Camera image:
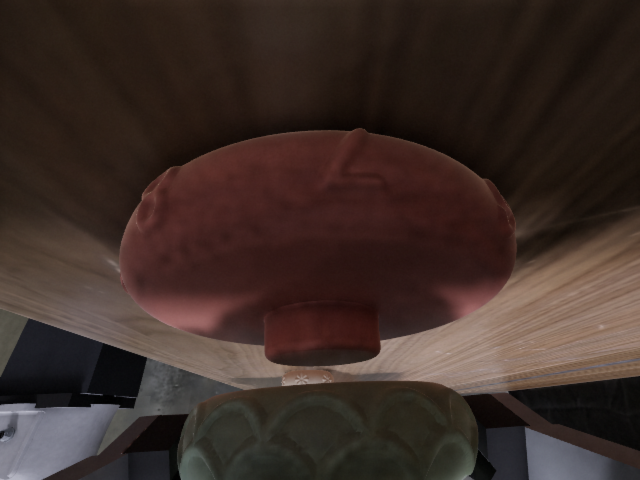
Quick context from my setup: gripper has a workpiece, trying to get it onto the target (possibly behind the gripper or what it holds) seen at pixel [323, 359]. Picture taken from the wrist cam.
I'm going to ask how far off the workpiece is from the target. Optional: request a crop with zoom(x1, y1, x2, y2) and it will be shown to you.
zoom(140, 100, 520, 480)
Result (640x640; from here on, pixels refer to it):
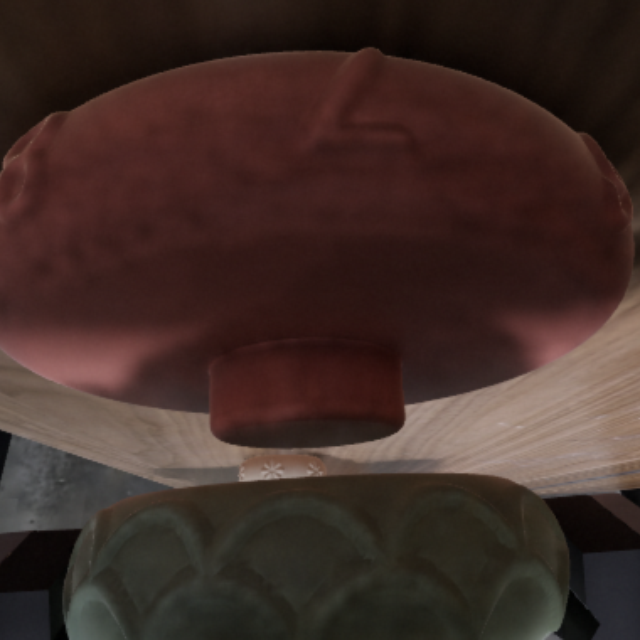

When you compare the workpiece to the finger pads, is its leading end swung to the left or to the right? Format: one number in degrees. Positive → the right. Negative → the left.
0

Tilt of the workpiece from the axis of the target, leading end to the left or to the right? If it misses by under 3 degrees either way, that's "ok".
ok

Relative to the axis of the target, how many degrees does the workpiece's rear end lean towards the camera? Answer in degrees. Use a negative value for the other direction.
0

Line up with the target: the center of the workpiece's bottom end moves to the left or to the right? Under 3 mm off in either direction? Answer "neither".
neither

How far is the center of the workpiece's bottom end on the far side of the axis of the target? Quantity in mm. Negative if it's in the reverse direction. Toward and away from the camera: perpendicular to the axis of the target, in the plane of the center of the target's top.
16.7

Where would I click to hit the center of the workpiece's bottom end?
[313, 493]

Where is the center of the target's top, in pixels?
[308, 436]

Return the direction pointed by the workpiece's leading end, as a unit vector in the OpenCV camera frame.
[-0.05, -0.85, 0.52]

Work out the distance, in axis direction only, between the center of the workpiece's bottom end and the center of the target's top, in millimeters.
5.7

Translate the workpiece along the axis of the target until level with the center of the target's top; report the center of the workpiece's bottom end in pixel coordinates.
[311, 453]
